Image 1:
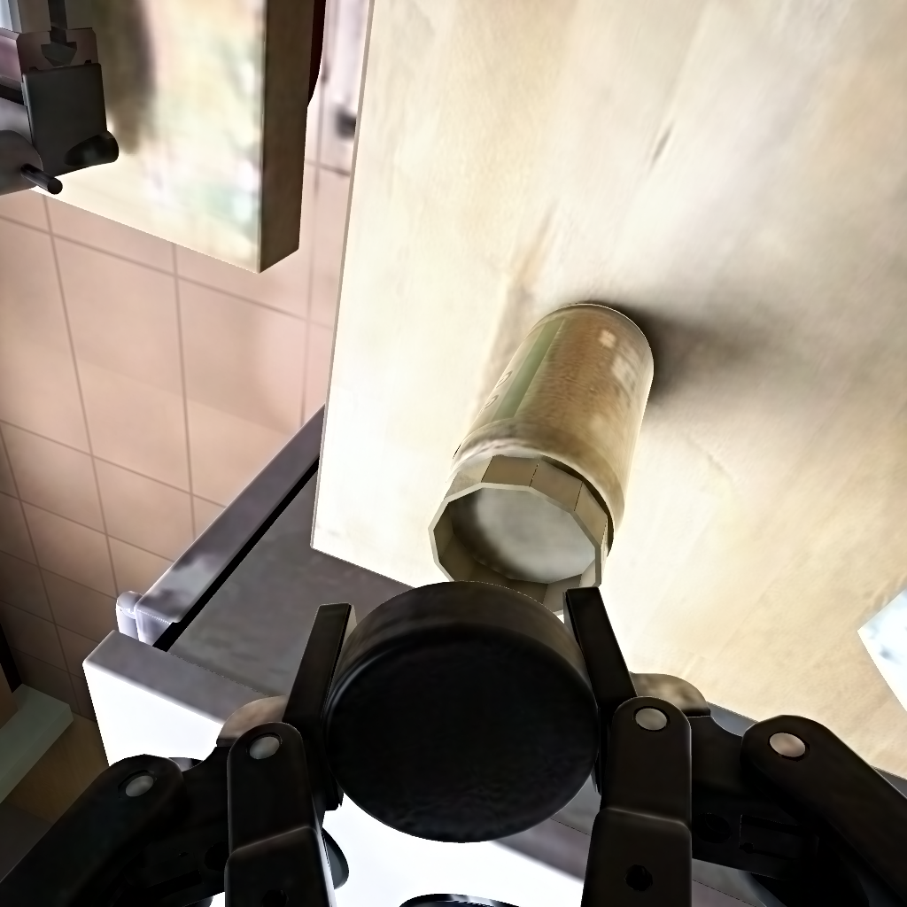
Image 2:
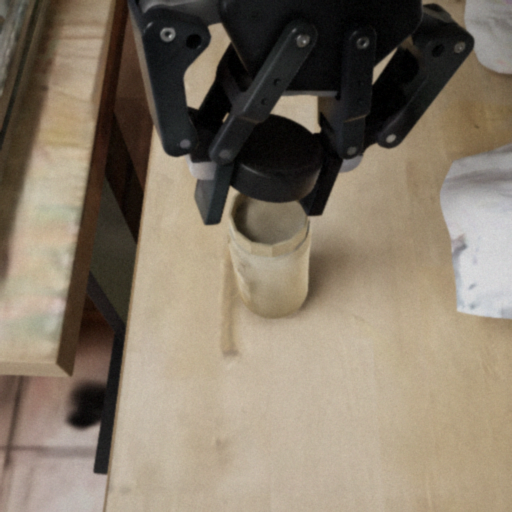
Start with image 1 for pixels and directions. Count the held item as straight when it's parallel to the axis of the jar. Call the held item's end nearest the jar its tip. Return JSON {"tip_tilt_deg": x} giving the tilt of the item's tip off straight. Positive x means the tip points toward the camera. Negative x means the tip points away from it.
{"tip_tilt_deg": -18}
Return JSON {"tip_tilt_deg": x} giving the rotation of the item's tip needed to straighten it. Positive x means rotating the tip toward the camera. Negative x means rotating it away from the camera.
{"tip_tilt_deg": 18}
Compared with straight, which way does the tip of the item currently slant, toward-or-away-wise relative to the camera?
Away from the camera
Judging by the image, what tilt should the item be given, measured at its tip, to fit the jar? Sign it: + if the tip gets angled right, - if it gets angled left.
14°
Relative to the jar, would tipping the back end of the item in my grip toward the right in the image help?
No
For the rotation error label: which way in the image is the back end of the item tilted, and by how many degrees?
Right, 14°
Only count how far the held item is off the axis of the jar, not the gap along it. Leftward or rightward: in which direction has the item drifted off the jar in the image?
Leftward
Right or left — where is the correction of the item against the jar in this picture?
Right
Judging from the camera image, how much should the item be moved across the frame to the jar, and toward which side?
0.6 mm toward the right
